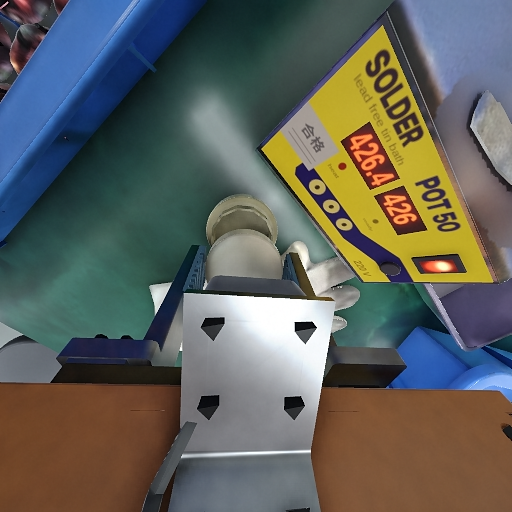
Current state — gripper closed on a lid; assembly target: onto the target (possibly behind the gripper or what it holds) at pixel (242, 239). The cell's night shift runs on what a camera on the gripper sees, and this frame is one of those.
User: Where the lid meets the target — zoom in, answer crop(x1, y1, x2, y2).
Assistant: crop(160, 180, 330, 350)
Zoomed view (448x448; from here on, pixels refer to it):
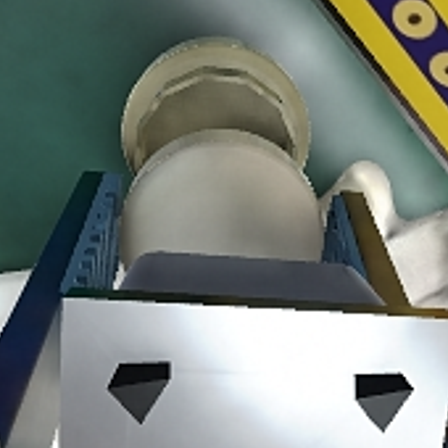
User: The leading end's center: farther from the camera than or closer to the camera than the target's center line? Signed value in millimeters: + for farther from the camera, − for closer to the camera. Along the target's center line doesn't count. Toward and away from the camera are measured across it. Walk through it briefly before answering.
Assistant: Leading end at (221,221), target at (217,156)
Gap along the axis ≈ 8.7 mm
Pushed straight on, it lands at (221,208)
Its miss has a component of 52.0 px farther from the camera
Scale that way ≈ 3.25 px/mm
Offset = 52.0 / 3.25 = 16.0 mm
=> 16.0
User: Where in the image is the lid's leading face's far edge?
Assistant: (221,306)
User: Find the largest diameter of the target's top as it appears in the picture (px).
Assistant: 164
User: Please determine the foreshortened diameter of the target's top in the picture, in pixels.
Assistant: 153
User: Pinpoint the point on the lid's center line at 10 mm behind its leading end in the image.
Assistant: (222,235)
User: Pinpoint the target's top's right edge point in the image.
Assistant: (298,157)
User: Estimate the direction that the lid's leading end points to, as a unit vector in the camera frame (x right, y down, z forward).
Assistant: [-0.07, -0.31, 0.95]
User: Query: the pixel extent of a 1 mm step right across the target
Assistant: 3.6
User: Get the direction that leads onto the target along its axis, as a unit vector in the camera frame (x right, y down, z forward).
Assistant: [-0.06, -0.40, 0.91]
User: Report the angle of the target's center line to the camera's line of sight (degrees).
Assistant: 19
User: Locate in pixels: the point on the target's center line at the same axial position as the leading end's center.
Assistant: (216,167)
